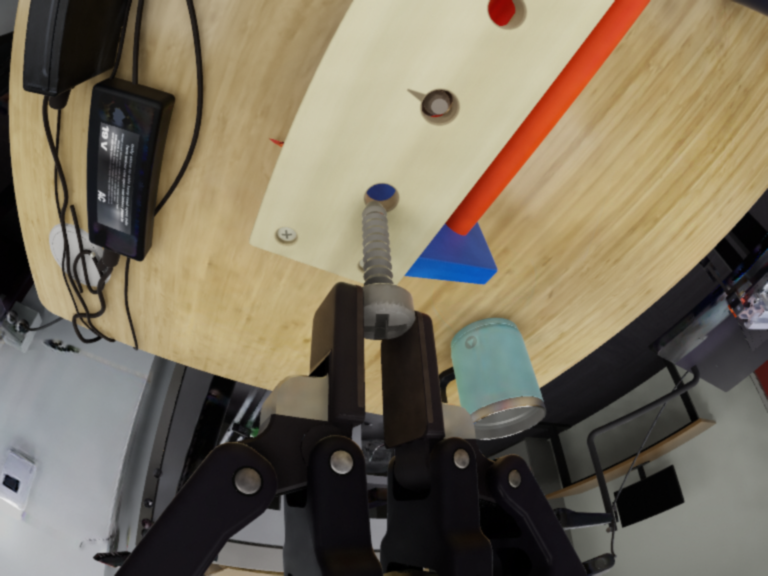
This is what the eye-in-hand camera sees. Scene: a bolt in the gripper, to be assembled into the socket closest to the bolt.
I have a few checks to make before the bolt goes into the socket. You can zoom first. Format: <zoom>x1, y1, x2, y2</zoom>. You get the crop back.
<zoom>310, 150, 440, 280</zoom>
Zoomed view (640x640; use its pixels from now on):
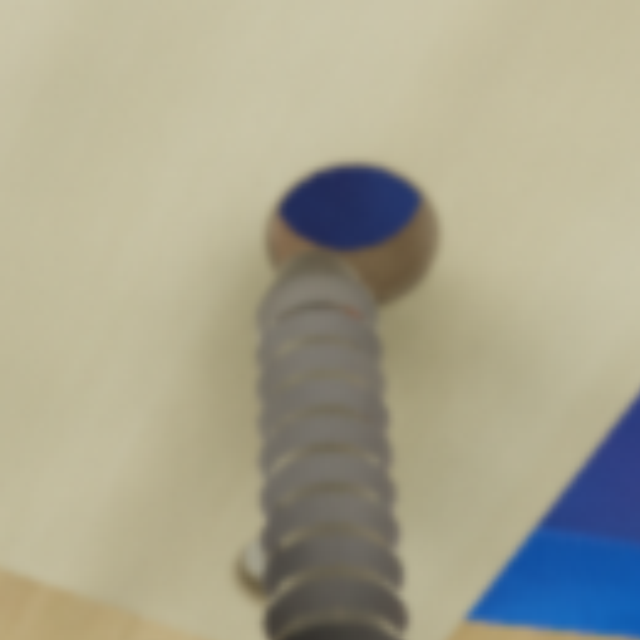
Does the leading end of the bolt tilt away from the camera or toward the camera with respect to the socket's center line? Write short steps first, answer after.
If it were straight, the bolt would be seen about 32° from end-on
It's seen about 42° from end-on
Its tail end leans 42 - 32 = 10° away from the camera, so its leading end points toward the camera
=> Toward
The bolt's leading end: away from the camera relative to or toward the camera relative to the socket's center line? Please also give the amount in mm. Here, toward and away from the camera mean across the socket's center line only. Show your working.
Leading end at (314, 278), socket at (352, 239)
Gap along the axis ≈ 2.8 mm
Pushed straight in, it lands at (313, 259)
Its miss has a component of 17.1 px away from the camera
Scale that way ≈ 11.18 px/mm
Offset = 17.1 / 11.18 = 1.5 mm
=> Away, 1.5 mm
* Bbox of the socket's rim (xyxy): [272, 169, 432, 305]
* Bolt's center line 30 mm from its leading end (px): (333, 595)
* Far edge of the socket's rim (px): (357, 306)
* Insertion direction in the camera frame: [-0.05, -0.71, 0.70]
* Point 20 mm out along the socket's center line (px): (366, 393)
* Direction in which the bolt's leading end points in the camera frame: [-0.06, -0.82, 0.57]
